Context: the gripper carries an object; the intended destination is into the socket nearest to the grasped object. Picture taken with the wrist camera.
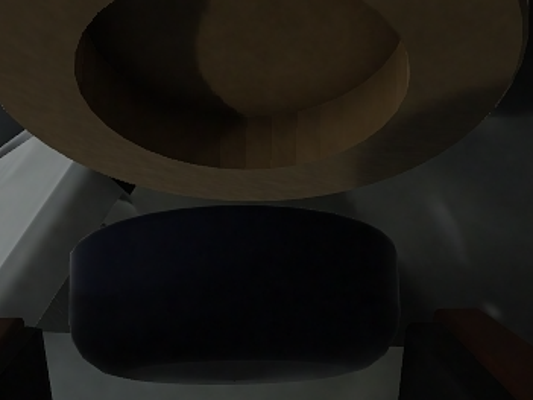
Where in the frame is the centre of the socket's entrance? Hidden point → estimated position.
(240, 93)
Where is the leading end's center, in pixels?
(232, 259)
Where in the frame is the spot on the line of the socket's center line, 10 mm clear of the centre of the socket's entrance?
(237, 179)
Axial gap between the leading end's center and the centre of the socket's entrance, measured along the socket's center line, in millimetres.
18 mm
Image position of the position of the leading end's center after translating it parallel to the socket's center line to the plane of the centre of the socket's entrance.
(238, 102)
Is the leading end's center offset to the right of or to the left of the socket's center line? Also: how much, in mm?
0 mm
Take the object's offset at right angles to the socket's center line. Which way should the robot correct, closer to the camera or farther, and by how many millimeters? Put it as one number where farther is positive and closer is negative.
-2 mm
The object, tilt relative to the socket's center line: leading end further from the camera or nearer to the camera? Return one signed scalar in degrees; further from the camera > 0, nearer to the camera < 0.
-3
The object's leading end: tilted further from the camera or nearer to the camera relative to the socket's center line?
Nearer
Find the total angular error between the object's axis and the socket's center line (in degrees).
4°
